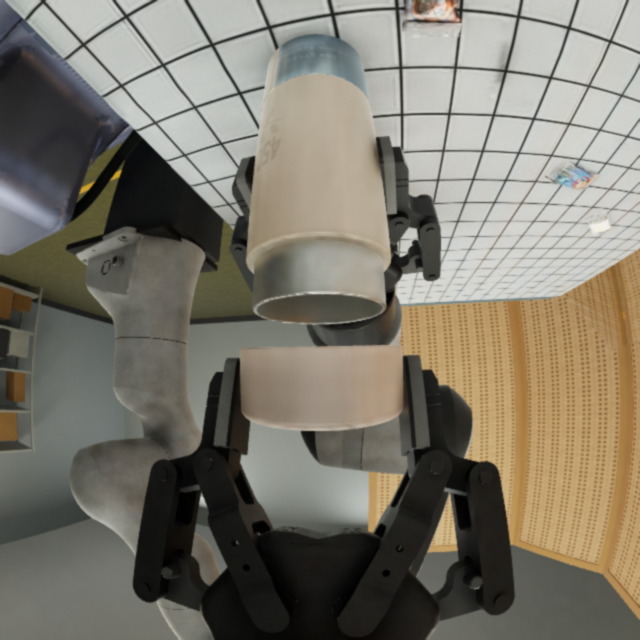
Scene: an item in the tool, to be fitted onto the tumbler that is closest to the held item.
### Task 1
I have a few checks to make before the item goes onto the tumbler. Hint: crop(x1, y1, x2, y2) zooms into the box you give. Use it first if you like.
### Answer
crop(230, 220, 480, 470)
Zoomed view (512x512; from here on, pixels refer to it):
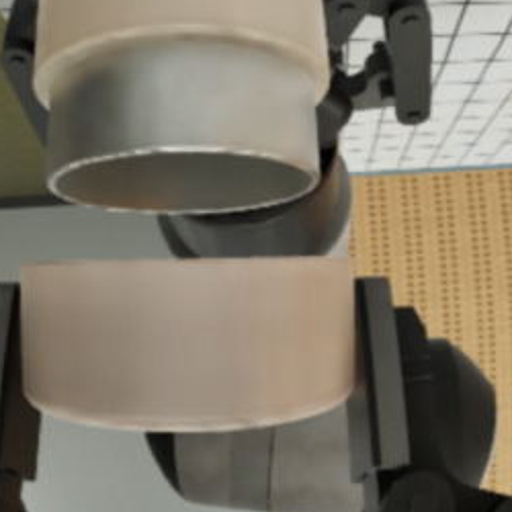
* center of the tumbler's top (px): [183, 189]
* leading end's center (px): [186, 260]
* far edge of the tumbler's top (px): [183, 214]
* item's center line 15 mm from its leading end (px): [187, 338]
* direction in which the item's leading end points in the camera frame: [-0.02, -1.00, 0.09]
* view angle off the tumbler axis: 76.9°
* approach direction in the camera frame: [-0.02, -0.98, 0.20]
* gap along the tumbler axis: 15.6 mm
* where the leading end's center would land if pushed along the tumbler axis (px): [185, 182]

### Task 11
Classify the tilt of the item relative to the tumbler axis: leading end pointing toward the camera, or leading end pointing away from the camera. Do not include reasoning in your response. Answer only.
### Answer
toward

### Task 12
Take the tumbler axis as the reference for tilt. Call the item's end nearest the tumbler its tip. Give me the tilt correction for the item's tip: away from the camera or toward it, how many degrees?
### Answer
Away from the camera, 6.3°

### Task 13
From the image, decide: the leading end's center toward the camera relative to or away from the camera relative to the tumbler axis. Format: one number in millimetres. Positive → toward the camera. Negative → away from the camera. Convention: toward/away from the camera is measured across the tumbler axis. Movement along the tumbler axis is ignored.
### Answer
5.9

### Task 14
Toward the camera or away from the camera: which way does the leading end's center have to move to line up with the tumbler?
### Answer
away

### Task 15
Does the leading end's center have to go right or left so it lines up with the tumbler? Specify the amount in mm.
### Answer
left, 0.4 mm
